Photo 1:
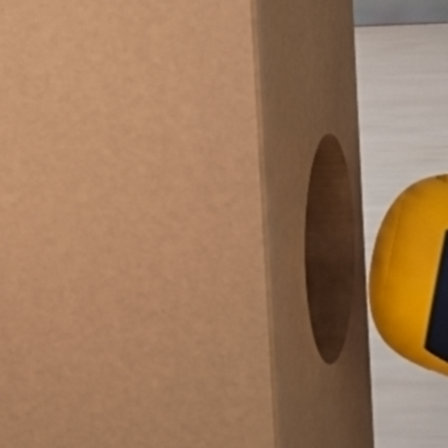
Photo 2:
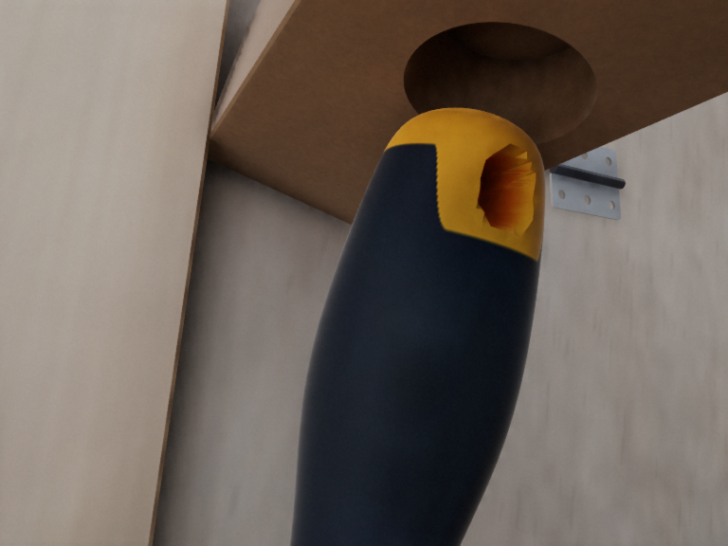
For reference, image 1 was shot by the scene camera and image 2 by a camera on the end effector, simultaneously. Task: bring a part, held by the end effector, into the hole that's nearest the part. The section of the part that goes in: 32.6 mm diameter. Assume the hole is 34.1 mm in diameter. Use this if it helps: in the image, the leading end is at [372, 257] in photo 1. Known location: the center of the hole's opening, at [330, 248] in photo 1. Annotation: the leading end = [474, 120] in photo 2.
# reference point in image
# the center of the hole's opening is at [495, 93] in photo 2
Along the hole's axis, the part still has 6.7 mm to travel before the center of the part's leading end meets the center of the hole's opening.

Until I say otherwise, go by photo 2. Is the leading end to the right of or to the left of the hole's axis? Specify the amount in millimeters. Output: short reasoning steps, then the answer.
Leading end at [474, 120], hole at [495, 93]
Gap along the axis ≈ 6.7 mm
Pushed straight in, it lands at [481, 88]
Its miss has a component of 14.3 px to the left
Scale that way ≈ 5.71 px/mm
Offset = 14.3 / 5.71 = 2.5 mm
Final answer: 2.5 mm left
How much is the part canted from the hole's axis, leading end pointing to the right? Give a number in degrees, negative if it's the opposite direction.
1
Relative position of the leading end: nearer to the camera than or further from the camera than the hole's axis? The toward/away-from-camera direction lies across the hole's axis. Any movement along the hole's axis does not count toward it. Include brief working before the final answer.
Photo 2: leading end at [474, 120], hole at [495, 93]
Photo 1: leading end at [372, 257], hole at [330, 248]
Let g be the gap along the axis, d the offset away from photo 2's camera, and s the offset to the right in photo 2
s ≈ -2.5 mm
In photo 2 it looks 4.8 mm out along the axis: 0.8 g + 0.61 d + 0.01 s = 4.8
In photo 1 it looks 1.2 mm across the axis (down is positive): 0.7 d - 0.72 s = 1.2
Solving: g = 6.7 mm, d = -0.9 mm
Final answer: nearer
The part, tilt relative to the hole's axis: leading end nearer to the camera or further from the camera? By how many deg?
14 degrees nearer
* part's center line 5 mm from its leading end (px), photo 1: [406, 263]
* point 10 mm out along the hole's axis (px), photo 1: [398, 249]
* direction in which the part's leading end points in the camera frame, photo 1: [-0.96, -0.18, 0.21]
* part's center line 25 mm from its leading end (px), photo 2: [440, 259]
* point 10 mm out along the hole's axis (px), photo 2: [485, 141]
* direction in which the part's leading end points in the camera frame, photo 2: [0.25, -0.97, 0.07]
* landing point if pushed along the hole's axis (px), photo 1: [327, 257]
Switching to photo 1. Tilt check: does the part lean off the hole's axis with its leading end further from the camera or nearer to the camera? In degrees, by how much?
9 degrees nearer
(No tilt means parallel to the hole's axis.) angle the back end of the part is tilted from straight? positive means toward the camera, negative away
-9°
